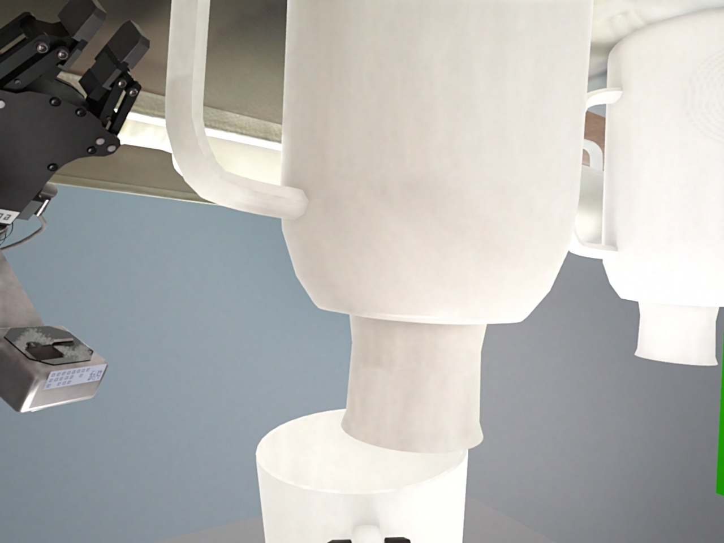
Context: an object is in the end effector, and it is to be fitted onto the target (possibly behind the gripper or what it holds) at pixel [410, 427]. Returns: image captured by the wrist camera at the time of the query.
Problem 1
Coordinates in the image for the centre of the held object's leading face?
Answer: (361, 442)
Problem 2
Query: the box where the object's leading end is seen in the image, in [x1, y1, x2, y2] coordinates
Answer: [256, 408, 467, 494]
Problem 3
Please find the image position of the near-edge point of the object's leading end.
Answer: (353, 494)
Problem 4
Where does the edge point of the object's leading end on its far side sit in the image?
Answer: (367, 408)
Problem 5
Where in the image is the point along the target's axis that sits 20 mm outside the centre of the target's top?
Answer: (408, 472)
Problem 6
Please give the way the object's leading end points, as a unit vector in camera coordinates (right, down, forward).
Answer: [-0.02, -1.00, -0.05]
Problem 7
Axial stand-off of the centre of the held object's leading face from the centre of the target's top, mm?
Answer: 7.4 mm
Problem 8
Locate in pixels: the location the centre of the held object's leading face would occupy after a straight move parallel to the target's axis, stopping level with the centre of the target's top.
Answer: (362, 425)
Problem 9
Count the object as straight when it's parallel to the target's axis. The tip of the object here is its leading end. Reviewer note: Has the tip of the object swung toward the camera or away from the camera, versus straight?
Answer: The tip has swung 3.6° toward the camera.
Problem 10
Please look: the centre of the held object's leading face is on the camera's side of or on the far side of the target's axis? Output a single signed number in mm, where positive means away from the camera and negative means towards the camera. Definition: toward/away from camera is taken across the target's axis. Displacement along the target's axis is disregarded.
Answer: -2.1
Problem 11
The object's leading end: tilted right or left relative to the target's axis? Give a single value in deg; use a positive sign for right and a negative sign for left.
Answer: -4.3
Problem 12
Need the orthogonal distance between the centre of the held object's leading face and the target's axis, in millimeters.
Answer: 21.2
